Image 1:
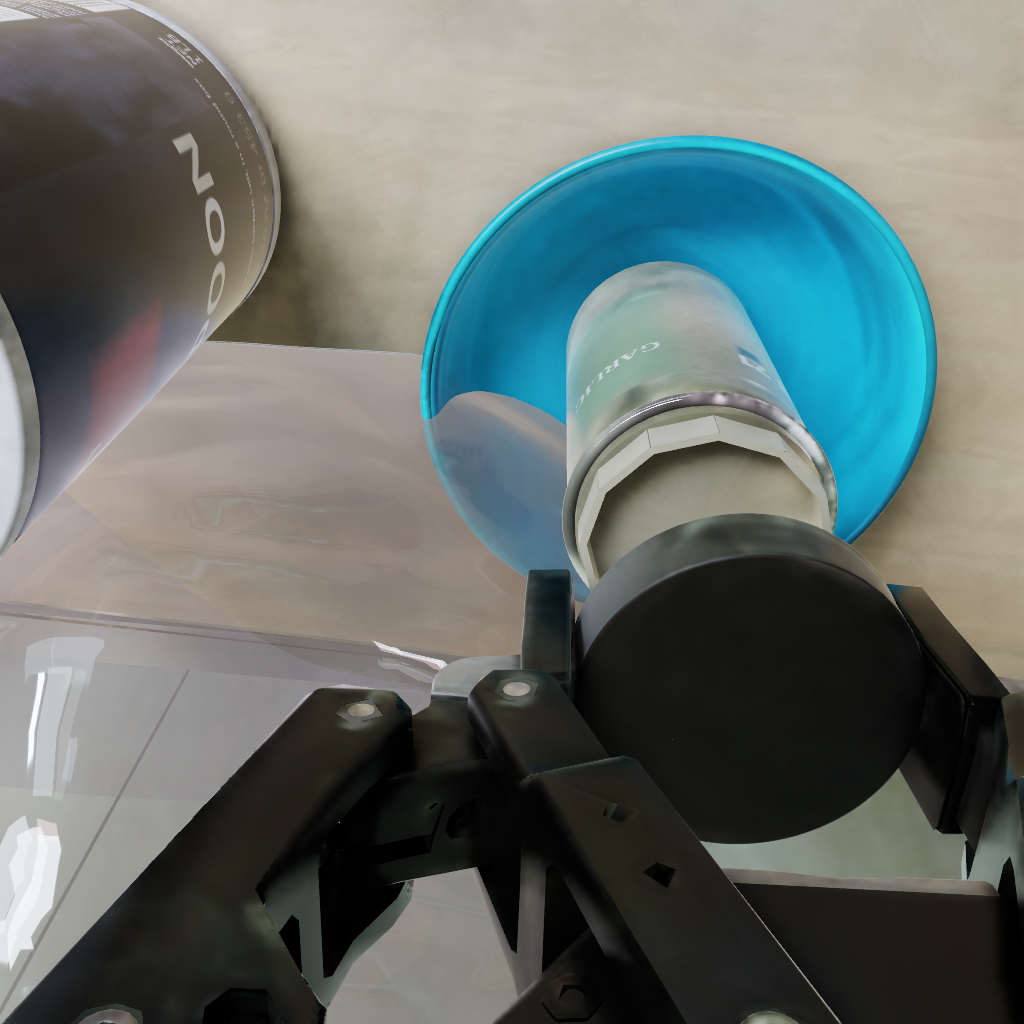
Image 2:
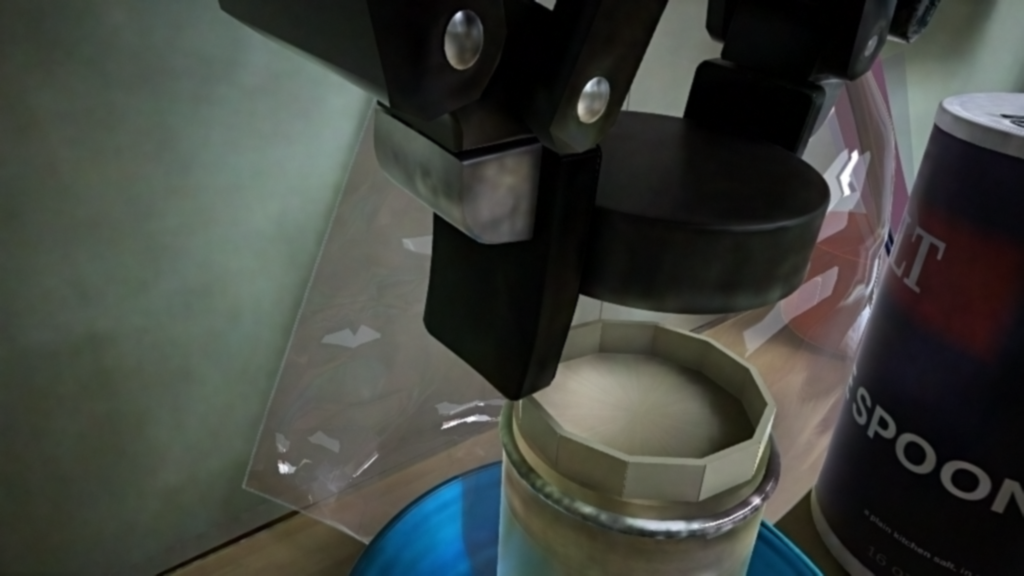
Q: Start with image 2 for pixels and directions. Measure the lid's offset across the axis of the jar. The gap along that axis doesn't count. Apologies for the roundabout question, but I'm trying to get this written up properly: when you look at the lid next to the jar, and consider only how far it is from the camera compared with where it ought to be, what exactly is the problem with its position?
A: It's too far from the camera

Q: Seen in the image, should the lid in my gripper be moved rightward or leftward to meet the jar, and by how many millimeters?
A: Rightward, 4 mm

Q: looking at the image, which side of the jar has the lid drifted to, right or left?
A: left

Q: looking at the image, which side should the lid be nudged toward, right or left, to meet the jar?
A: right

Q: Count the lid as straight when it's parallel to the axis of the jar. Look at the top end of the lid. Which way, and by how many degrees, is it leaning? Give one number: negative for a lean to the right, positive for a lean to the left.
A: -3°

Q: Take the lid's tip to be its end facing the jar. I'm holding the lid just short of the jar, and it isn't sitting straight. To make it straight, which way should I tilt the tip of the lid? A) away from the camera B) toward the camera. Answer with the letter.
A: B

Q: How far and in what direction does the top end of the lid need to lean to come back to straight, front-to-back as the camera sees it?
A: 3° away from the camera

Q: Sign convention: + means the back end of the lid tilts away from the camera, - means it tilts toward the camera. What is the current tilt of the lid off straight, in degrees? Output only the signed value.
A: -3
